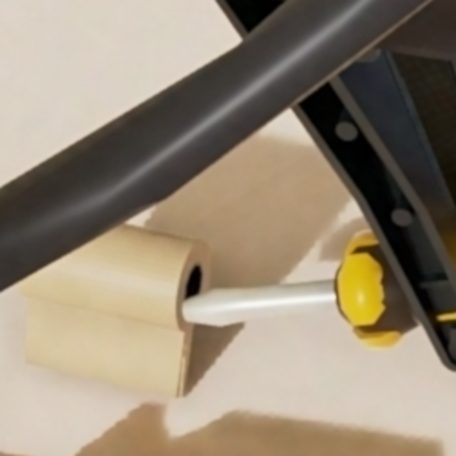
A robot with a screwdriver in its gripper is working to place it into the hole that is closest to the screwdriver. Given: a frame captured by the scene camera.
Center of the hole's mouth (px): (193, 286)
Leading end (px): (187, 310)
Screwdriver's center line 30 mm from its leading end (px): (379, 288)
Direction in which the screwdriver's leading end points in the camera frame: [-0.90, 0.07, 0.43]
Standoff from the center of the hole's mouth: 1.2 mm
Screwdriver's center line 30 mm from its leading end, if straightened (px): (382, 353)
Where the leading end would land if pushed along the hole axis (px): (179, 308)

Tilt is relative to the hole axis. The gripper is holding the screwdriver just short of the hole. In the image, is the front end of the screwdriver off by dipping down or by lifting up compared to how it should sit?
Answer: down

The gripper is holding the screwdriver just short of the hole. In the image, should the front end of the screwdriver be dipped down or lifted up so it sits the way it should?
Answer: up

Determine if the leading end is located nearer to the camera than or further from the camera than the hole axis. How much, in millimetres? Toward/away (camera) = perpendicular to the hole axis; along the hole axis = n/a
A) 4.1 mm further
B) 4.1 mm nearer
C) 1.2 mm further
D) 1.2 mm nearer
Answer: B

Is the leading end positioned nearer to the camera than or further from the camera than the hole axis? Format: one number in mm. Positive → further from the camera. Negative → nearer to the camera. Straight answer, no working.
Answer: -4.1

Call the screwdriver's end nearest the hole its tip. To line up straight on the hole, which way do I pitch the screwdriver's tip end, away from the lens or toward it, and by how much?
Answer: Toward the lens, 6.9°

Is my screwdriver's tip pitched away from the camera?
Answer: Yes.
